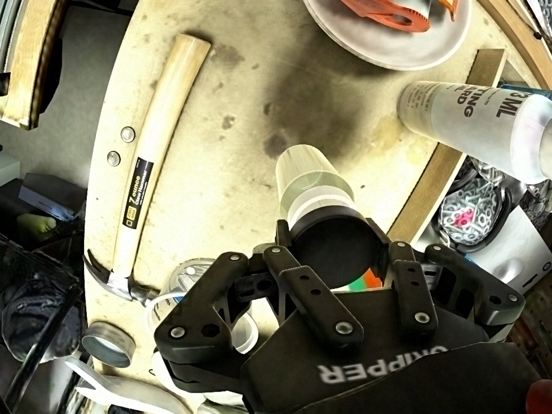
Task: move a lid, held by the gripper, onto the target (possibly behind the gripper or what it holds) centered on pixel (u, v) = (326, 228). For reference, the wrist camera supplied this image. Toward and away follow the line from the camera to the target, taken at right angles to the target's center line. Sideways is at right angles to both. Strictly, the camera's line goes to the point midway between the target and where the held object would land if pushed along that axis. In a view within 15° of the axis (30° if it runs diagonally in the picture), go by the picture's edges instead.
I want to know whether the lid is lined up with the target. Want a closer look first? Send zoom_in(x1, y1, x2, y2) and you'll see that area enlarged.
zoom_in(250, 170, 430, 350)
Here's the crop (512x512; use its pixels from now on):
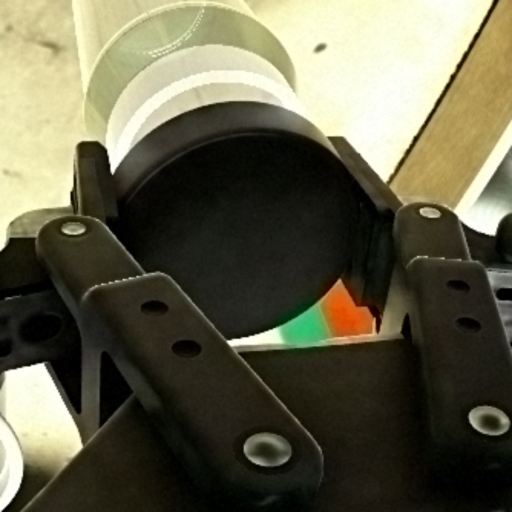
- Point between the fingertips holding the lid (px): [206, 173]
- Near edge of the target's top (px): [181, 77]

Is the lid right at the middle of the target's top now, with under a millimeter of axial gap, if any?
Yes

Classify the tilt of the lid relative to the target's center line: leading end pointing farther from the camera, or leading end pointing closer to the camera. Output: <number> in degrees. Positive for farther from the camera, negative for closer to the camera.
-1
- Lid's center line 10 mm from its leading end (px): [236, 243]
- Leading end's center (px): [225, 213]
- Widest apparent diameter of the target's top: 209 px
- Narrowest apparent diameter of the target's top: 174 px
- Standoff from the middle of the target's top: 0.4 mm
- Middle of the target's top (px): [217, 166]
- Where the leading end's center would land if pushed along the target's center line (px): [225, 211]
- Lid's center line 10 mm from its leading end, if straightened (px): [236, 242]
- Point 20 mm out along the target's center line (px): [241, 226]

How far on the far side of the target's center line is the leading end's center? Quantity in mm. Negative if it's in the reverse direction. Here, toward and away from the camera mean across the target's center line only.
+10.7

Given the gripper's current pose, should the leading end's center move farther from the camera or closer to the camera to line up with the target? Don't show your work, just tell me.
Closer
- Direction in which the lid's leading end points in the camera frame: [-0.05, -0.45, 0.89]
